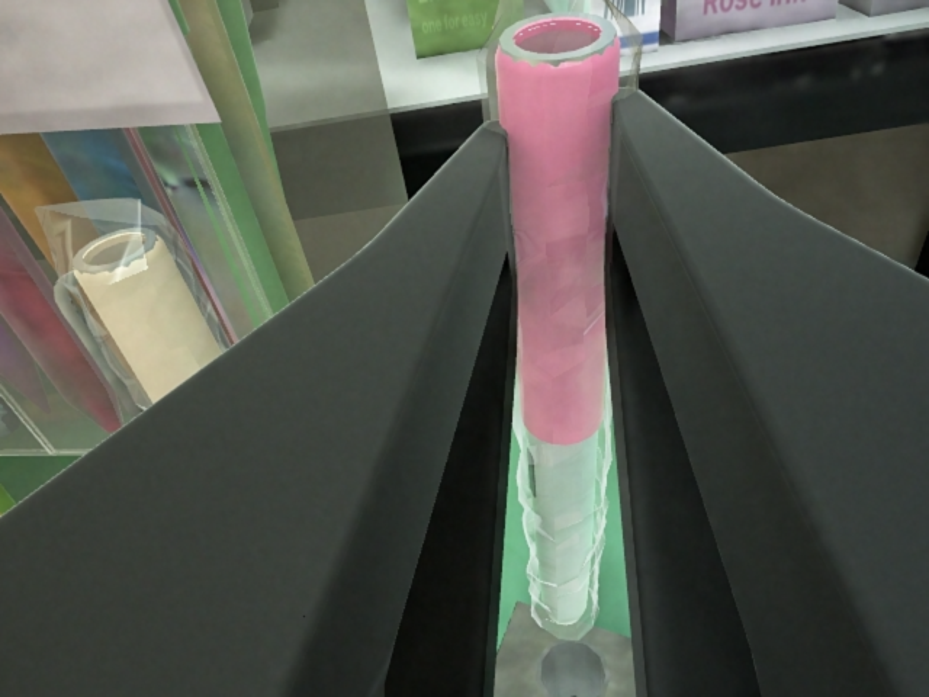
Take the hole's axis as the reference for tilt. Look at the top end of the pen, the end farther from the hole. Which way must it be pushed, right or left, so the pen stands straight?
Left
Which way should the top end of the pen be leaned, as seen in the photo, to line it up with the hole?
Left
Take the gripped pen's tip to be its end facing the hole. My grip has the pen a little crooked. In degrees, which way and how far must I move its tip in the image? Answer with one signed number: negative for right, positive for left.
-1.8°
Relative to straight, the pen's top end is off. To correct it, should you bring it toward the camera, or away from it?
away
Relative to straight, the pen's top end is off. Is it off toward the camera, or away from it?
toward
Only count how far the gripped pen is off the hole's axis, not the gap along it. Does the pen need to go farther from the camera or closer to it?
Closer to the camera, by 1.8 mm.
